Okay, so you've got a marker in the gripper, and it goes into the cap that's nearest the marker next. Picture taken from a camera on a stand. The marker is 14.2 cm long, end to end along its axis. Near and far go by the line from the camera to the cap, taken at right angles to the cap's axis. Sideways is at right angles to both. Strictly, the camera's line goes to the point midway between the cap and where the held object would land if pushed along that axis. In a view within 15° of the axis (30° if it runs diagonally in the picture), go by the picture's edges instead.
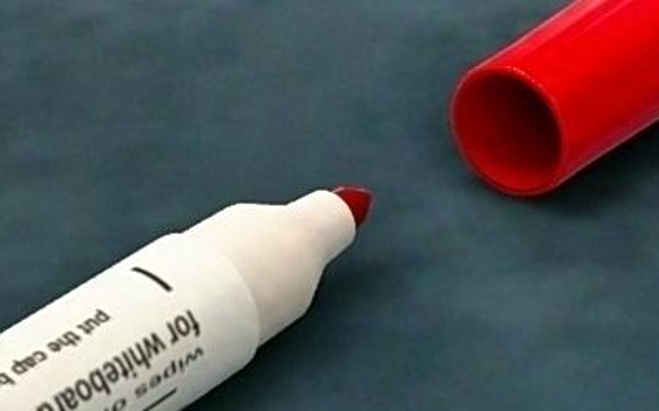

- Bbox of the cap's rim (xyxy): [457, 73, 561, 189]
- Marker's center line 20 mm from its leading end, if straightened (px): [241, 276]
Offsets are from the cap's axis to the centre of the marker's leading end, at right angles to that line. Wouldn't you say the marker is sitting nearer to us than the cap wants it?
No
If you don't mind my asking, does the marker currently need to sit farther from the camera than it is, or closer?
closer
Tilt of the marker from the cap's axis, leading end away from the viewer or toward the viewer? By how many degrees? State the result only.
0°
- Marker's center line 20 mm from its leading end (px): [242, 276]
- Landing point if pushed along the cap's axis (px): [467, 131]
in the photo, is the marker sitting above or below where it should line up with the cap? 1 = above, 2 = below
1
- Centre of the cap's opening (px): [508, 131]
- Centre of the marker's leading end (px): [365, 197]
